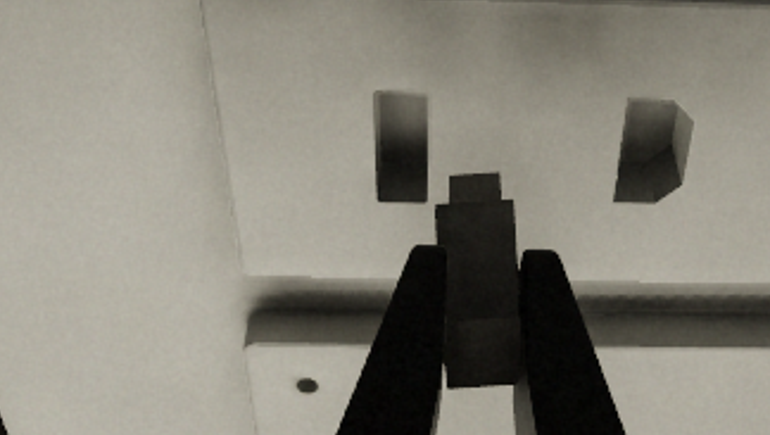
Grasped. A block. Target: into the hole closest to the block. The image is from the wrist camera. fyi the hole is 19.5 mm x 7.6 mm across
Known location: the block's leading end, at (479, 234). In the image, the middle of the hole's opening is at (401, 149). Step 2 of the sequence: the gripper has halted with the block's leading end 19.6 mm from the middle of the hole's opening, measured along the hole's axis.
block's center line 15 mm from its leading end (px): (481, 299)
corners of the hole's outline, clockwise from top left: (372, 90), (427, 92), (427, 203), (377, 202)
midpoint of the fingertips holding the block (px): (474, 262)
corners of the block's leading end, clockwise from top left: (449, 175), (499, 172), (508, 290), (460, 293)
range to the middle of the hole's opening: 16.4 cm
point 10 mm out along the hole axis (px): (398, 191)
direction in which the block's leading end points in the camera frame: [-0.05, -0.57, 0.82]
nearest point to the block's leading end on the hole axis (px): (395, 235)
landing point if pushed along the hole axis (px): (477, 149)

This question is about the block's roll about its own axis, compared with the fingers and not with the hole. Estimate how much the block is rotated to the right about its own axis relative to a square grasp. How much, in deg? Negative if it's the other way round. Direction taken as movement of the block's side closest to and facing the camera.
-7

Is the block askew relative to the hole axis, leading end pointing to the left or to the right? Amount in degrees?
0 degrees

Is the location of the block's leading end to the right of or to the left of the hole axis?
right

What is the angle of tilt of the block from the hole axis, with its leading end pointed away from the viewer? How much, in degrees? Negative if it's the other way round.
8

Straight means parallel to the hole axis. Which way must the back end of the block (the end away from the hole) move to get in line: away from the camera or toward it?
Away from the camera

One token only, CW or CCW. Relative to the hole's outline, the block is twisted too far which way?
CCW

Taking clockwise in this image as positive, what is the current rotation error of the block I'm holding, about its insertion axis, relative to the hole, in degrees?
-6°
